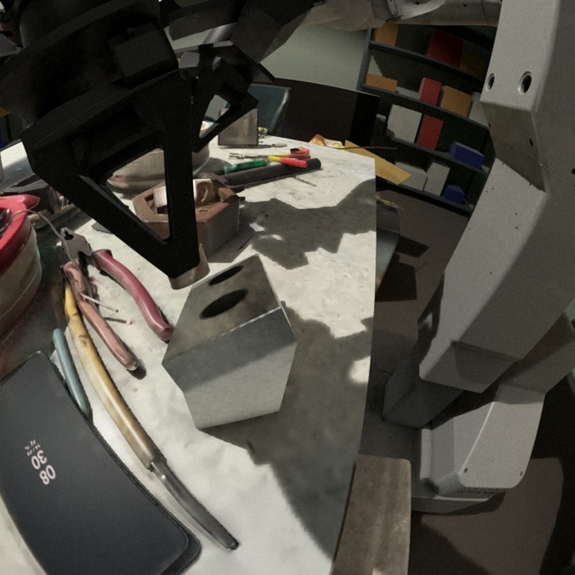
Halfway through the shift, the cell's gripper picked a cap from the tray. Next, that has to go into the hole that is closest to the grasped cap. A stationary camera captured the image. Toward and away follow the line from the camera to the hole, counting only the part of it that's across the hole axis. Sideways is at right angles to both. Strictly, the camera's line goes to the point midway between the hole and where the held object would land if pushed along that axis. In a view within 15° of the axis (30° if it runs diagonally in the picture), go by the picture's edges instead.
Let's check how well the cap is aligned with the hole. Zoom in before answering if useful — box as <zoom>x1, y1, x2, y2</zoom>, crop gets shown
<zoom>130, 260, 240, 370</zoom>
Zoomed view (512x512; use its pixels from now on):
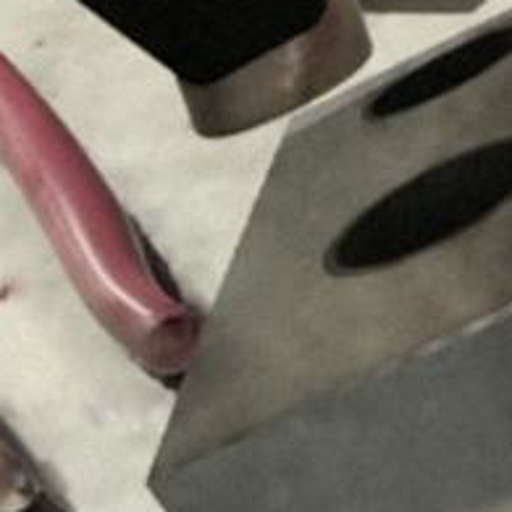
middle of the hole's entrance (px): [435, 202]
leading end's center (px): [286, 92]
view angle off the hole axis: 72 degrees
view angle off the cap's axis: 77 degrees
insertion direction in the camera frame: [0.40, 0.85, 0.35]
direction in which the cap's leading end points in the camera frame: [0.33, 0.87, 0.37]
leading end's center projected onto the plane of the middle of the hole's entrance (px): [374, 245]
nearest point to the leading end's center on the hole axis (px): [352, 50]

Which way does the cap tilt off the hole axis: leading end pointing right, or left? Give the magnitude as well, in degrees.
left, 3 degrees

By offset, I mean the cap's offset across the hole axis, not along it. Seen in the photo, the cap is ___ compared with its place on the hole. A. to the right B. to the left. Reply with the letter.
B

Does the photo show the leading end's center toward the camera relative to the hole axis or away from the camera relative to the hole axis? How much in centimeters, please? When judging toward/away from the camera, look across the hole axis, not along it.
toward, 0.25 cm

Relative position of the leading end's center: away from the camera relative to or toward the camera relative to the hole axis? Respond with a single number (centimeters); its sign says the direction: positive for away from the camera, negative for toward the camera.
-0.25
